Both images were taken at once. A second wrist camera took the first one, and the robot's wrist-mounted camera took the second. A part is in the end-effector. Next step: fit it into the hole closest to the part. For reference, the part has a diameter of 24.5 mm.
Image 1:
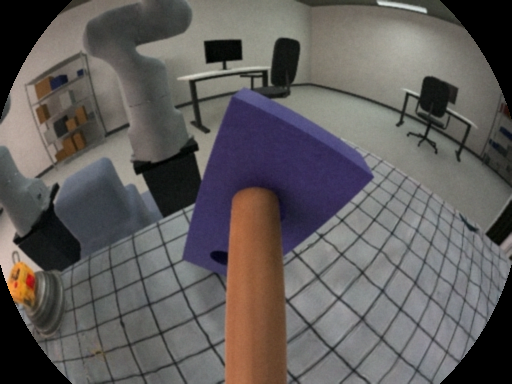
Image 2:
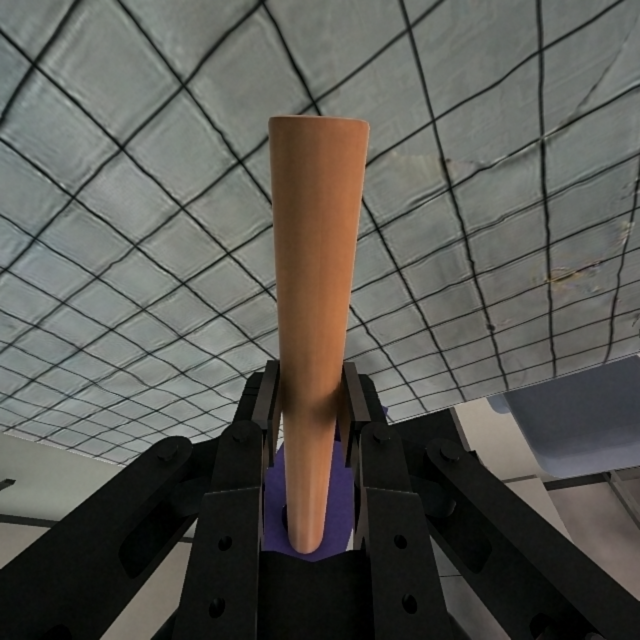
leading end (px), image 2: (305, 532)

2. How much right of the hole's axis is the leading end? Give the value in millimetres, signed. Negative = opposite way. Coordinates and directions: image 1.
-5

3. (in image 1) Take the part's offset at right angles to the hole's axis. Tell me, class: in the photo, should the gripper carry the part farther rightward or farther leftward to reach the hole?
It should carry it farther rightward.
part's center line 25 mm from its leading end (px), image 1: (255, 245)

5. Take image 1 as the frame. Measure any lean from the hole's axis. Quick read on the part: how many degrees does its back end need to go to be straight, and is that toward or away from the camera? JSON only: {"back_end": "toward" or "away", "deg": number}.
{"back_end": "toward", "deg": 11}

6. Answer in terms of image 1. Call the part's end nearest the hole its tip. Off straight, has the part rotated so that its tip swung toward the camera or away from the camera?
Toward the camera
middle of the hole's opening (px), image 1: (262, 211)

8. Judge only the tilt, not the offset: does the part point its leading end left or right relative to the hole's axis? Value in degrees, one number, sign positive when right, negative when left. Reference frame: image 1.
-10

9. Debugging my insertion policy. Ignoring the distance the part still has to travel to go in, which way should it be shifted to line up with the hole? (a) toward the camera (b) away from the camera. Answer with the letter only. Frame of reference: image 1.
b

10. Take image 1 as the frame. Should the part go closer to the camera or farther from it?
Farther
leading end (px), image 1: (255, 200)
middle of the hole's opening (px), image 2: (301, 514)
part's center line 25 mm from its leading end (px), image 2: (306, 517)
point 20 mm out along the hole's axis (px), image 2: (305, 508)
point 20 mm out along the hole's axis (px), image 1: (257, 239)
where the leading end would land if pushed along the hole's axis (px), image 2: (304, 533)
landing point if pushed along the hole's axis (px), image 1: (256, 196)
